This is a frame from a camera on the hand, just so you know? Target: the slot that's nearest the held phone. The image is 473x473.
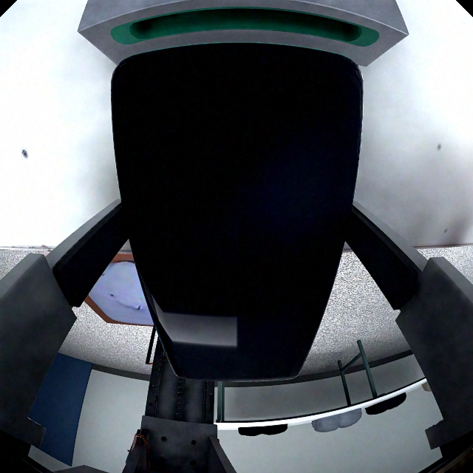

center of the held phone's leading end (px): (236, 43)
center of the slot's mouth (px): (248, 18)
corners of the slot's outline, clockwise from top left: (124, 25), (367, 29), (353, 43), (136, 41)
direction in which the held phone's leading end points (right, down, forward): [0.00, -0.89, -0.45]
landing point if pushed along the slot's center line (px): (235, 14)
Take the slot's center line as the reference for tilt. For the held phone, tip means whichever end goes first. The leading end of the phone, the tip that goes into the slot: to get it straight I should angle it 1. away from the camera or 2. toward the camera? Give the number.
1
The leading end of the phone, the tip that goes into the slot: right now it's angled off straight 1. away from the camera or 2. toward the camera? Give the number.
2
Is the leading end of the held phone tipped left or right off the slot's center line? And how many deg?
right, 1.7 degrees
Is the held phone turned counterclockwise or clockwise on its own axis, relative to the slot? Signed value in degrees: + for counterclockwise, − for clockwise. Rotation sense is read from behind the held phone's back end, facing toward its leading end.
+0.9
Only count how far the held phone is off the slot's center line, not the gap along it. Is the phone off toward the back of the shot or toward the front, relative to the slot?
Toward the front
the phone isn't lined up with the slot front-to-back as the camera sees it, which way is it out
forward, toward the camera
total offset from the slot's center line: 5.0 mm
